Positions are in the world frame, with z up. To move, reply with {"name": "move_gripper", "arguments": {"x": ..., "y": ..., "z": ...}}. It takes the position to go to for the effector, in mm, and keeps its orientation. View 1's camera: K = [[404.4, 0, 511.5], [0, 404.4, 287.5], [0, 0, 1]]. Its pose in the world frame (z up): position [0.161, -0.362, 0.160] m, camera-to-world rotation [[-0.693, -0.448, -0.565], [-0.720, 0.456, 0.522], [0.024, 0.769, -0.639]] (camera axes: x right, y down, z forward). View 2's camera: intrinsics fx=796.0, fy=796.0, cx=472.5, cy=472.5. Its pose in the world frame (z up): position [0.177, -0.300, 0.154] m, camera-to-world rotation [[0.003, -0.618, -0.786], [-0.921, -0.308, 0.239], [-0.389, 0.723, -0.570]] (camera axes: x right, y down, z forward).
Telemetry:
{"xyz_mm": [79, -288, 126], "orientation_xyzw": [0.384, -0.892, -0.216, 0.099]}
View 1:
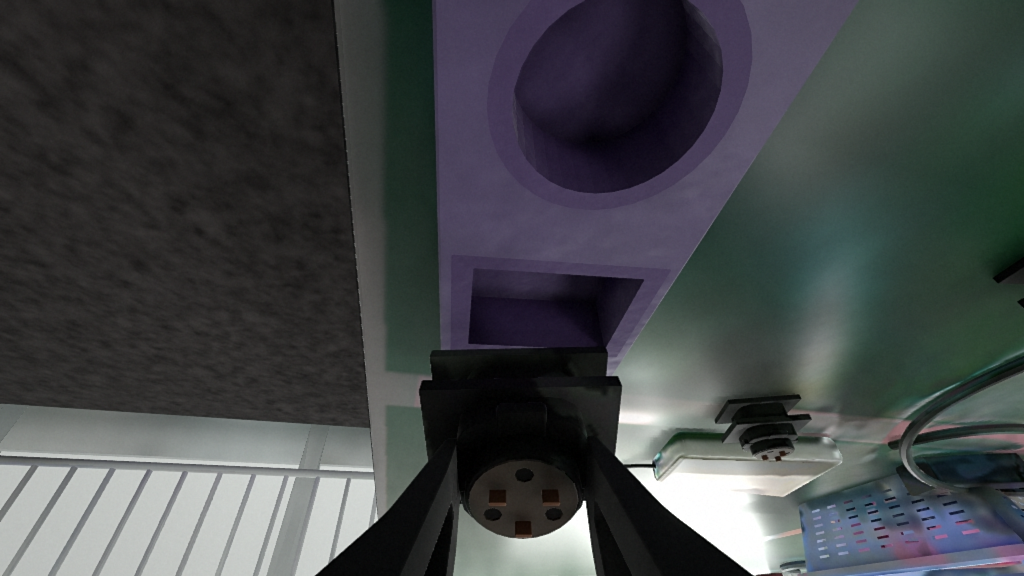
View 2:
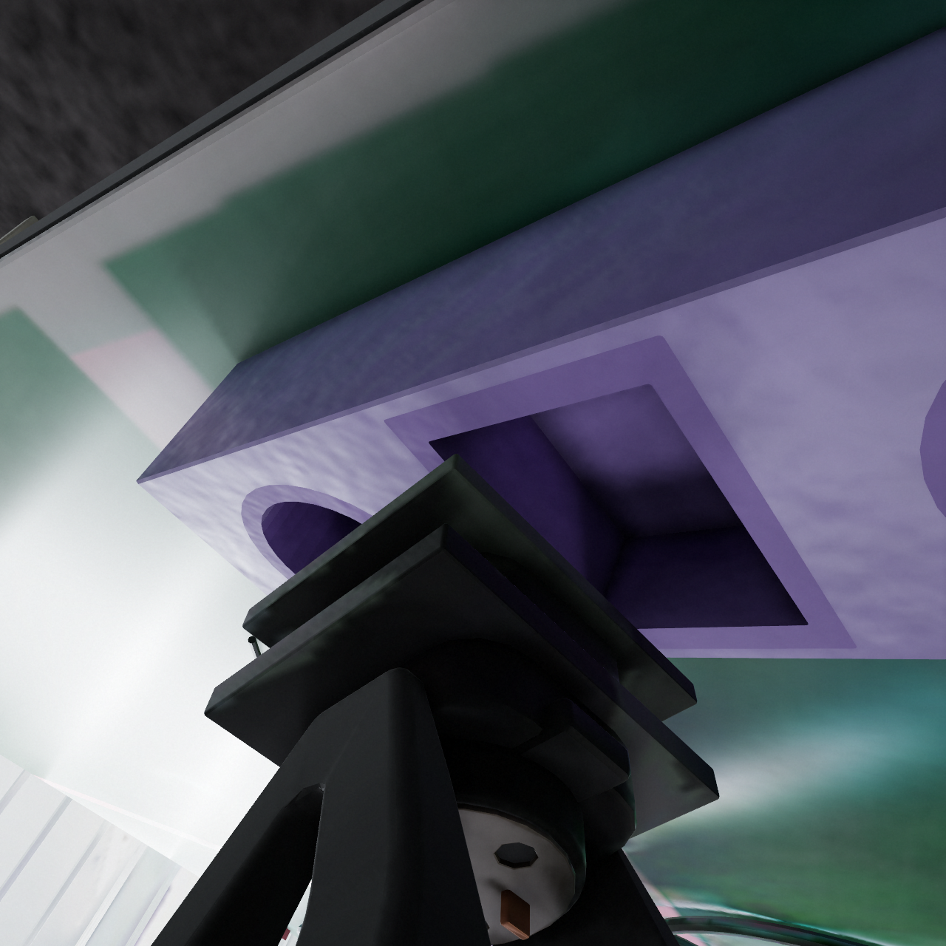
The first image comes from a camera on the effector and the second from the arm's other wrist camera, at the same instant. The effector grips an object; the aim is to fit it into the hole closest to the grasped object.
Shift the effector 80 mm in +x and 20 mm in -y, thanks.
{"name": "move_gripper", "arguments": {"x": 159, "y": -308, "z": 126}}

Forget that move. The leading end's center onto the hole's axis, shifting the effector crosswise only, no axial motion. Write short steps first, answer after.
Now at [79, -288, 126]
Move by [-2, -13, 0]
x: 79 - 2 = 77
y: -288 - 13 = -301
z: 126 + 0 = 126
Answer: {"name": "move_gripper", "arguments": {"x": 77, "y": -301, "z": 126}}

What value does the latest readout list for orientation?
[0.384, -0.892, -0.216, 0.099]
